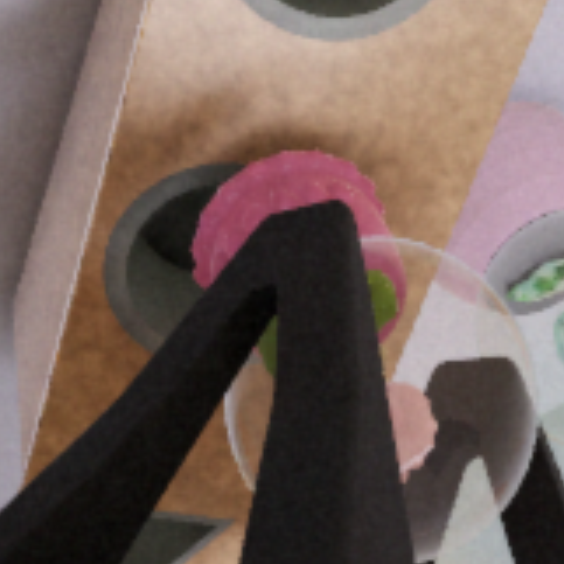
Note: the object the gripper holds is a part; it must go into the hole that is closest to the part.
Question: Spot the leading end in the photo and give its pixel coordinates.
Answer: (286, 233)
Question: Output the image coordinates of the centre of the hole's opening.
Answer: (224, 271)
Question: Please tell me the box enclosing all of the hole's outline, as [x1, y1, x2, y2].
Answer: [126, 183, 319, 352]
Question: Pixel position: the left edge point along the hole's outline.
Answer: (128, 289)
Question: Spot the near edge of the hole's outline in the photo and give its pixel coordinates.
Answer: (208, 185)
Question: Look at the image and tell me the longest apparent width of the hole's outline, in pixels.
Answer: 194 px
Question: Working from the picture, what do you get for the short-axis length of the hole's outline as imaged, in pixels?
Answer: 167 px
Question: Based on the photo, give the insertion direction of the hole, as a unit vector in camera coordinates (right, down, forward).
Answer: [-0.15, -0.35, 0.92]
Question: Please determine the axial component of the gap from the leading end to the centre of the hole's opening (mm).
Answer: 7 mm
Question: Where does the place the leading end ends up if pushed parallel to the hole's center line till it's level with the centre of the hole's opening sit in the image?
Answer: (282, 216)
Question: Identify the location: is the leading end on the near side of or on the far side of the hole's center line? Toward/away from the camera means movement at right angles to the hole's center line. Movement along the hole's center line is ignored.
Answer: near side
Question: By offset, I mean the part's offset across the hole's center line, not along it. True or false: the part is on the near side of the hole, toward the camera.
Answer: True
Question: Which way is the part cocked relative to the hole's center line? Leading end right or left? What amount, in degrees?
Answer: left, 10°
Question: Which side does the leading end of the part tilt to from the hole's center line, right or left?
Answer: left
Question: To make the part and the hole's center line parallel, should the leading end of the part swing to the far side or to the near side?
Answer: far side
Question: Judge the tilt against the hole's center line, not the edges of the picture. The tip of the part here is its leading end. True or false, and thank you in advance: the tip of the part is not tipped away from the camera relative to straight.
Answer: True
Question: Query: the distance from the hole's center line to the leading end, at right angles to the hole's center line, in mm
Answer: 16 mm
